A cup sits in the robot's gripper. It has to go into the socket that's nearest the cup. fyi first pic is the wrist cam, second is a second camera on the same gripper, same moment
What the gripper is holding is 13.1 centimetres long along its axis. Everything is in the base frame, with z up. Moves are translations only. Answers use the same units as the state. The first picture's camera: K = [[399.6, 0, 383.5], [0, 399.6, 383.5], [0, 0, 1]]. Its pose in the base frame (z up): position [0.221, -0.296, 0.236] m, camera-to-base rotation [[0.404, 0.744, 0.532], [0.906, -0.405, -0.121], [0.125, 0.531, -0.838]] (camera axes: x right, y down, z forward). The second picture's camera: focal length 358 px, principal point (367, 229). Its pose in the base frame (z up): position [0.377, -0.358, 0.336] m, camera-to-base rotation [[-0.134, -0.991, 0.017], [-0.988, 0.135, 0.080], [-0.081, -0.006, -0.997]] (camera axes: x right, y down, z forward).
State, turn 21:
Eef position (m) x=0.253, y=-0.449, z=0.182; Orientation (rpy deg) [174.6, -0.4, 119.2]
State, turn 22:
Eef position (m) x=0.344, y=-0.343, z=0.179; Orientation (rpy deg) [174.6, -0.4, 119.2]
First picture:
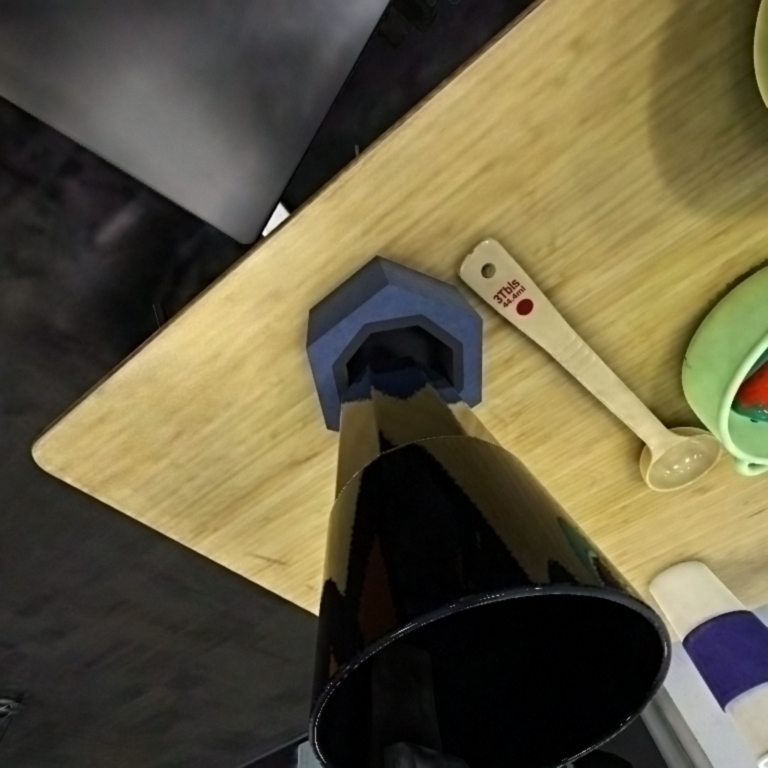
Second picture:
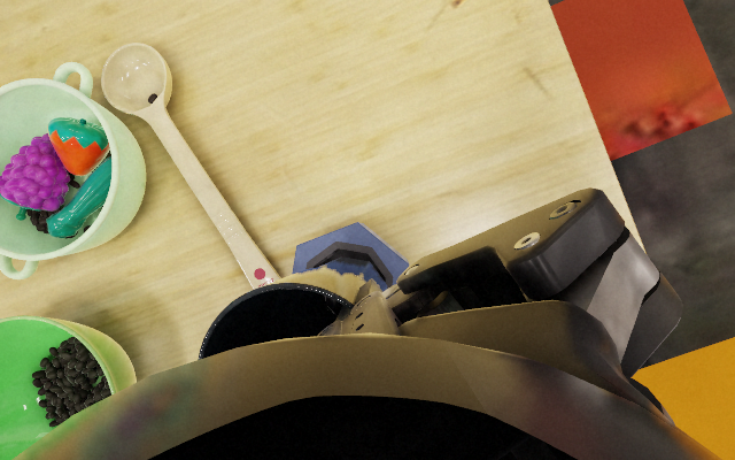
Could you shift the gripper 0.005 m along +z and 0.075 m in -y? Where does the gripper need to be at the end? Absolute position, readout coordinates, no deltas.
x=0.344, y=-0.418, z=0.184
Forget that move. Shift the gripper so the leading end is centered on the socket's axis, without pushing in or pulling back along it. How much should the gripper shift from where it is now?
x=0.001, y=0.006, z=0.000
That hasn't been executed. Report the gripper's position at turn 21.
x=0.253, y=-0.449, z=0.182
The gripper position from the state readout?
x=0.344, y=-0.343, z=0.179
